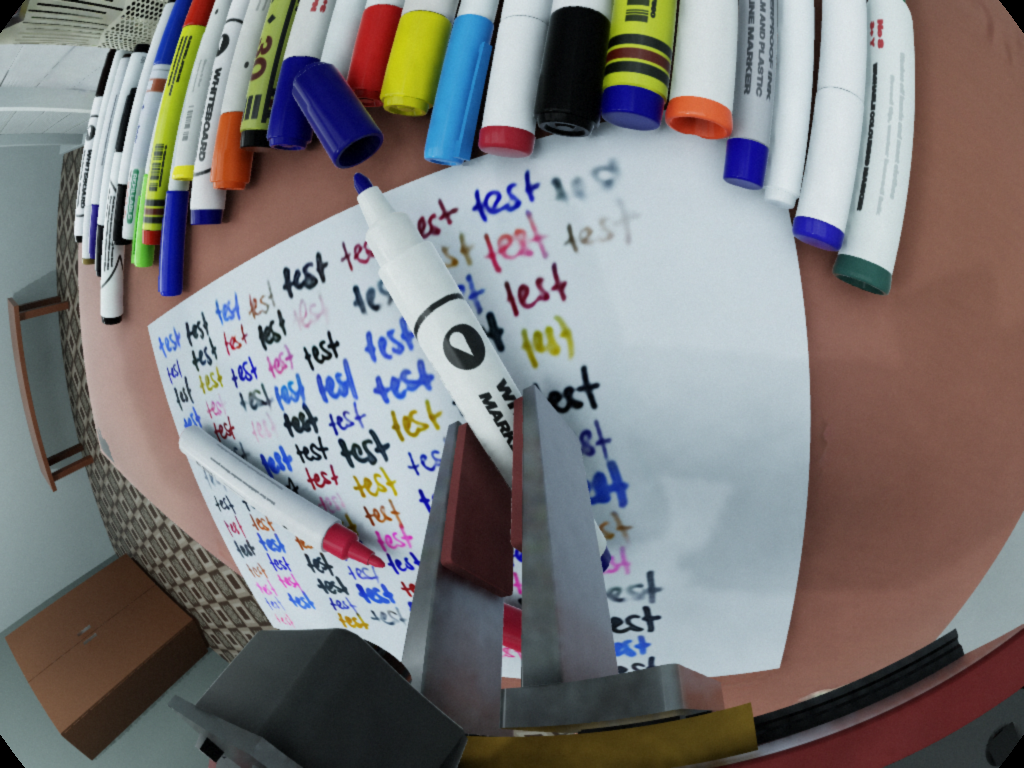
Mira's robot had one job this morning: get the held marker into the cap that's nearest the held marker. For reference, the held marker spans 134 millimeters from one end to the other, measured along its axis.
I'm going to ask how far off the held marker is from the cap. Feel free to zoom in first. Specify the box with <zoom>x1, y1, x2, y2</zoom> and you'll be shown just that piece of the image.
<zoom>260, 90, 470, 300</zoom>
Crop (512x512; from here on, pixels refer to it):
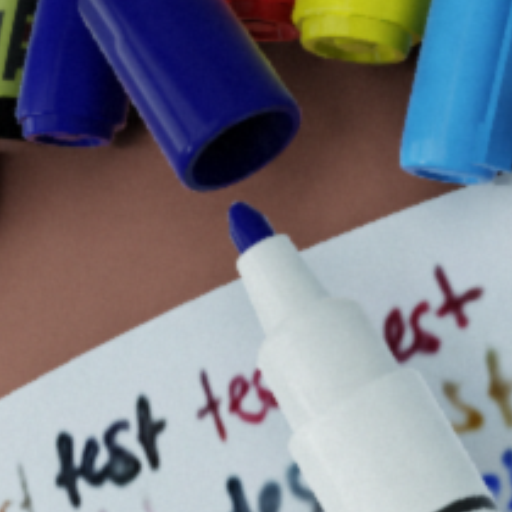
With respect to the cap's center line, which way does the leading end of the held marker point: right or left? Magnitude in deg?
2° right
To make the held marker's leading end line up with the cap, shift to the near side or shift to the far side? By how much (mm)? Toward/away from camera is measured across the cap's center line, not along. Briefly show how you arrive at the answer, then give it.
Leading end at (233, 201), cap at (243, 149)
Gap along the axis ≈ 9.3 mm
Pushed straight in, it lands at (195, 140)
Its miss has a component of 33.0 px to the near side
Scale that way ≈ 3.81 px/mm
Offset = 33.0 / 3.81 = 8.7 mm
Answer: 8.7 mm to the far side
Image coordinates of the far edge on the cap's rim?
(255, 169)
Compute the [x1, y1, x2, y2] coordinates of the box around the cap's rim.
[192, 110, 293, 185]
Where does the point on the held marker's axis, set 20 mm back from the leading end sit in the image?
(319, 351)
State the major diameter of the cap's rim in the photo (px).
116
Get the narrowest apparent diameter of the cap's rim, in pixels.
48
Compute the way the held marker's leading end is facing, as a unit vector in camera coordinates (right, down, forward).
[-0.49, -0.84, -0.23]
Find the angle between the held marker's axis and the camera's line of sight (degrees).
68
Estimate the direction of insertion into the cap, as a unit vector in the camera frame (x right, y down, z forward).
[-0.53, -0.83, -0.18]
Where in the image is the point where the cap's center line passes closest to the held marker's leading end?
(280, 207)
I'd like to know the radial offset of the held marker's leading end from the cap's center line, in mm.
9.5
